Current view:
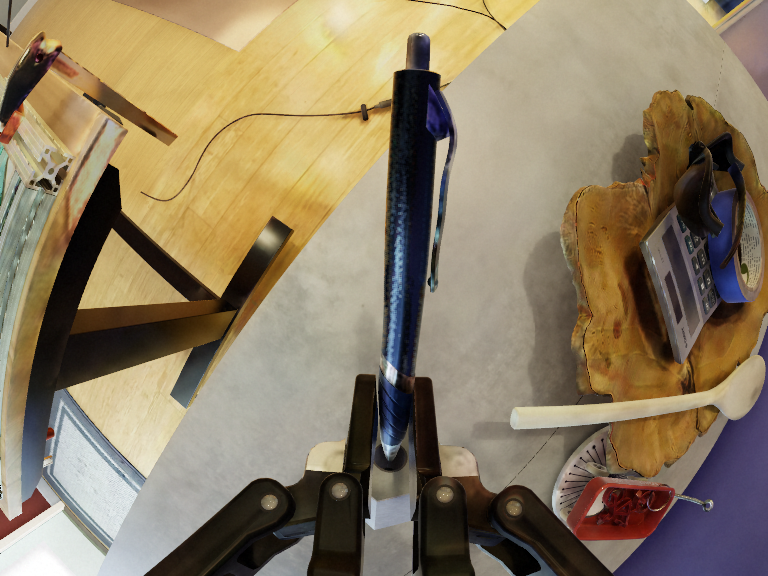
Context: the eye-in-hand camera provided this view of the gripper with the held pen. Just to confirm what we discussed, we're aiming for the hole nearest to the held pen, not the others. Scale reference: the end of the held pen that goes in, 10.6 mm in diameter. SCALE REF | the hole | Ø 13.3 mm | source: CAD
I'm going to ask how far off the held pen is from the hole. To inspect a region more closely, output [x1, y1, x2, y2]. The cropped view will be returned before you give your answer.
[320, 370, 450, 500]
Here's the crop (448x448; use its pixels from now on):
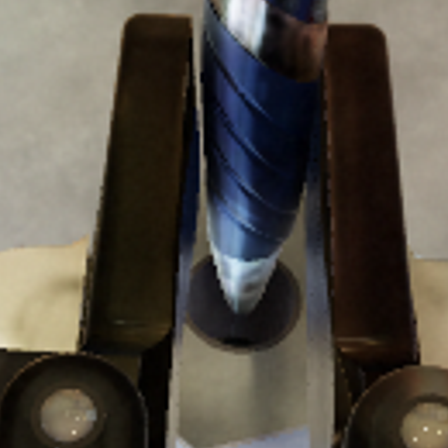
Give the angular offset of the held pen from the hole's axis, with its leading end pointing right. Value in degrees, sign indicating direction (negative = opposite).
1
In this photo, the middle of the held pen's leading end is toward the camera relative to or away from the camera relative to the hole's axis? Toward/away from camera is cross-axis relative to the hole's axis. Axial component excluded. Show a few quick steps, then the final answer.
Leading end at (241, 305), hole at (240, 299)
Gap along the axis ≈ 1.5 mm
Pushed straight in, it lands at (241, 310)
Its miss has a component of 11.3 px toward the camera
Scale that way ≈ 7.05 px/mm
Offset = 11.3 / 7.05 = 1.6 mm
Answer: Toward
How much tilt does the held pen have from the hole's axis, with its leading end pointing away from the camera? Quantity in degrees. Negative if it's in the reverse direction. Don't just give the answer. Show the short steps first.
Leading end at (241, 305)
30 mm back along its center line: (256, 143)
If it were straight, that would be at (259, 173)
The difference has a component of 30.9 px away from the camera
At about 7.96 px/mm, that's 30.9 / 7.96 = 3.9 mm
Its tail end leans asin(3.9 / 30) = 7° that way, so its leading end points toward the camera
Answer: -7
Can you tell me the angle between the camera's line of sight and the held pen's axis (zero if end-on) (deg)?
35
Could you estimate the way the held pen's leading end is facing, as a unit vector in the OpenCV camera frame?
[-0.04, 0.89, 0.45]
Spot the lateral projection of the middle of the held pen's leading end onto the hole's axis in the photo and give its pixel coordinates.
(241, 293)
